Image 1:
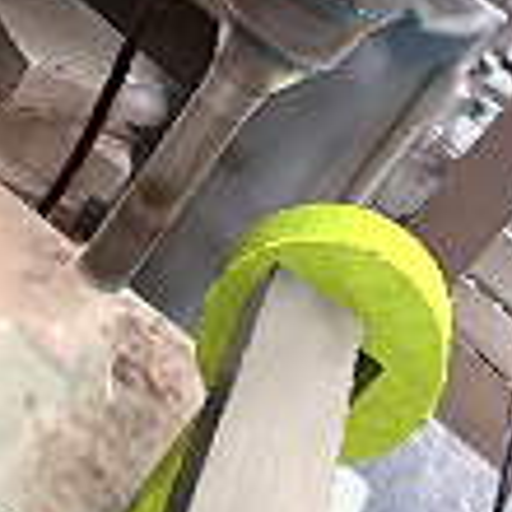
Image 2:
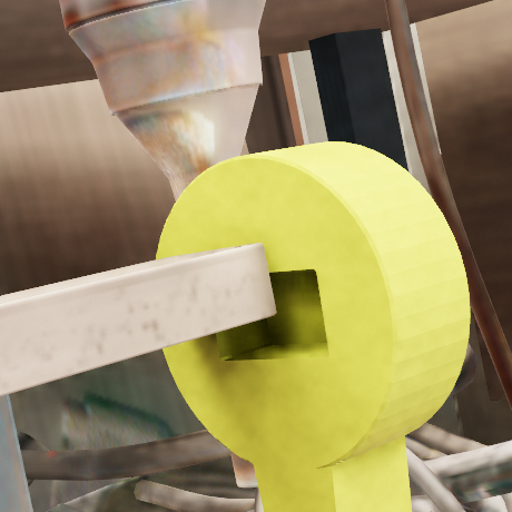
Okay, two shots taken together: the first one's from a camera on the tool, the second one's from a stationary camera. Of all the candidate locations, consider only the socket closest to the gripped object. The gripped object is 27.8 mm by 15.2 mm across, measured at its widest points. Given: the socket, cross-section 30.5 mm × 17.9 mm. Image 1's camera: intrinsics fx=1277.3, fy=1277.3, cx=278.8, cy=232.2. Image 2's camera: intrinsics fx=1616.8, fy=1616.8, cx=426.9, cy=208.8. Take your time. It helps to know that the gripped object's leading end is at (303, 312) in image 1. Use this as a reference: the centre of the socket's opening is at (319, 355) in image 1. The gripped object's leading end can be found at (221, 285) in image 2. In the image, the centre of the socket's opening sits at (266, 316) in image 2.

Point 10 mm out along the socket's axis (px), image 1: (314, 373)
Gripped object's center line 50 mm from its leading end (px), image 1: (276, 408)
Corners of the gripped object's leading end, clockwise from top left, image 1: (277, 259), (363, 322), (328, 362), (243, 301)
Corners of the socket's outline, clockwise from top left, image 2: (206, 277), (315, 268), (329, 357), (220, 360)
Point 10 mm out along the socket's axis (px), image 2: (233, 325)
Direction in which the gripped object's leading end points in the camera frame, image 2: [0.58, -0.14, 0.81]
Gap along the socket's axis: 0.3 mm
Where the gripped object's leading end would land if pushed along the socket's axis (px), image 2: (222, 284)
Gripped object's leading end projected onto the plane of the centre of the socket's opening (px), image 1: (303, 311)

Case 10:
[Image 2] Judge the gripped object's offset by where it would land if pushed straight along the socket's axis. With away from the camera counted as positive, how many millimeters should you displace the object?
-9.9 mm

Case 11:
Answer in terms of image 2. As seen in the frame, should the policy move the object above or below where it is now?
Below

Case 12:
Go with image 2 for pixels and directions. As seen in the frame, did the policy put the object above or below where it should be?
Above

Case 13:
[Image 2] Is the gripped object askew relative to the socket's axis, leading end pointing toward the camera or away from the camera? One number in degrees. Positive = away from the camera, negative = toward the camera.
1

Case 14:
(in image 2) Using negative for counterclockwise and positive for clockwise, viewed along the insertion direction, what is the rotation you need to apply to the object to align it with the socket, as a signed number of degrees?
+3°

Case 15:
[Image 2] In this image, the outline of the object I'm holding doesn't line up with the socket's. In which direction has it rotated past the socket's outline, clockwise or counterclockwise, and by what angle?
Counterclockwise, 3°.

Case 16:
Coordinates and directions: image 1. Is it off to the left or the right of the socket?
left

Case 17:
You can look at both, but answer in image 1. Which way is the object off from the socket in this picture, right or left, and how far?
Left, 7.2 mm

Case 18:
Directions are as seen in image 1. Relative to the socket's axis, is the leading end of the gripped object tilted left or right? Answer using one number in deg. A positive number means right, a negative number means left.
-1
